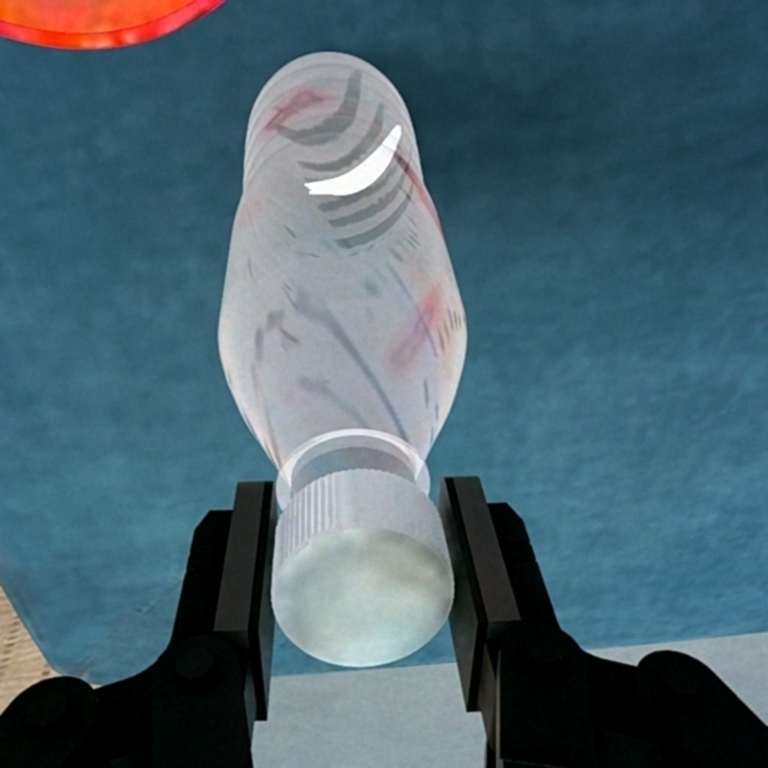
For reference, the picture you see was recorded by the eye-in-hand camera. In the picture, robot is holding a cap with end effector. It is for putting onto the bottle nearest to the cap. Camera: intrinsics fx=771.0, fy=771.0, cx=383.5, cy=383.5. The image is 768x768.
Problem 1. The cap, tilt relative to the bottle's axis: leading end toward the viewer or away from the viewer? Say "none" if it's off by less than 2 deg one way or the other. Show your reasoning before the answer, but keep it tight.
If it were straight, the cap would be seen about 51° from end-on
It's seen about 37° from end-on
Its tail end leans 51 - 37 = 14° toward the viewer, so its leading end points away from the viewer
So: Away
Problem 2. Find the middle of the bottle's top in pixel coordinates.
[353, 491]
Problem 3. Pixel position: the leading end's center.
[359, 539]
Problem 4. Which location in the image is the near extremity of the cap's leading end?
[354, 467]
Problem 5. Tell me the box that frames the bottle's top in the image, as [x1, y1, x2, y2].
[276, 436, 430, 541]
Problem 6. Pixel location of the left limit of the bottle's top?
[275, 497]
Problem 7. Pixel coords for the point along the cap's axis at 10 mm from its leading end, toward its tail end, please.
[361, 572]
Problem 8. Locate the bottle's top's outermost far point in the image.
[357, 541]
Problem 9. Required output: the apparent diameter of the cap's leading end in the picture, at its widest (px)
169
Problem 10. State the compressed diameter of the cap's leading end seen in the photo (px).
136
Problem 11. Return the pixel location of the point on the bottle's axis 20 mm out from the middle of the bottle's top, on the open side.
[359, 571]
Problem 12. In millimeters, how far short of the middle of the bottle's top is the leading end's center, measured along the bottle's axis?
12.6 mm
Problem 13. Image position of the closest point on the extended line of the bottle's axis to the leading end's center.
[356, 540]
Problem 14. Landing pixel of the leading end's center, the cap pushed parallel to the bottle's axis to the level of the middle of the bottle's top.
[356, 491]
